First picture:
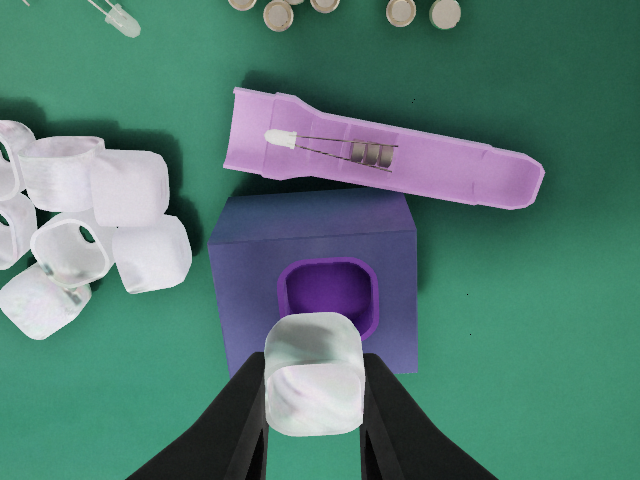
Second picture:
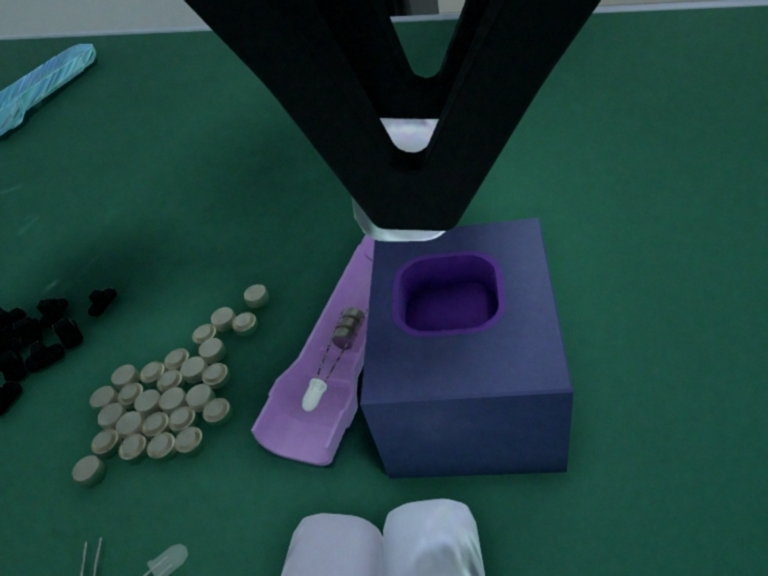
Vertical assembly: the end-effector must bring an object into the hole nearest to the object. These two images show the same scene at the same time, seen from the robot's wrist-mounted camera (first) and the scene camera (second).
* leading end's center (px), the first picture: (314, 341)
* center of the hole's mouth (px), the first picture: (328, 303)
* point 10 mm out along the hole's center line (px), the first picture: (328, 323)
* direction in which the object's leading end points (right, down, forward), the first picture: [0.00, -0.51, 0.86]
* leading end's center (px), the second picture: (405, 216)
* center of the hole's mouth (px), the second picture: (447, 291)
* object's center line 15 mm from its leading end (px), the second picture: (402, 153)
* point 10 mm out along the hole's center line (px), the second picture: (442, 260)
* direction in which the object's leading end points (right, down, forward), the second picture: [0.06, 0.68, 0.73]
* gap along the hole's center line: 26 mm
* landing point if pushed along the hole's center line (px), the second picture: (422, 301)
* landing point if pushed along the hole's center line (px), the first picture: (316, 284)

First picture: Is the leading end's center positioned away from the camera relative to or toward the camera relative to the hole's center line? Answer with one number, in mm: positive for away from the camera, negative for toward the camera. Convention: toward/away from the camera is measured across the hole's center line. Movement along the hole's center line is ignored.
-5

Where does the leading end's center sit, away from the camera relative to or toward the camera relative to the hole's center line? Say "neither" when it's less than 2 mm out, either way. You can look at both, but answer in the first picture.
toward

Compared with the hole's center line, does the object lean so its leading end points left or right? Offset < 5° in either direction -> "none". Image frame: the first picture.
none

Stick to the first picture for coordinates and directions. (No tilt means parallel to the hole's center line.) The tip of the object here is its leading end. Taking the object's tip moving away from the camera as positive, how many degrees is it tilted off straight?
-7°

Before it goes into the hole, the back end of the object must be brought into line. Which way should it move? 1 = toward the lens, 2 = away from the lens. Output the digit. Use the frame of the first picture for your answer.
1
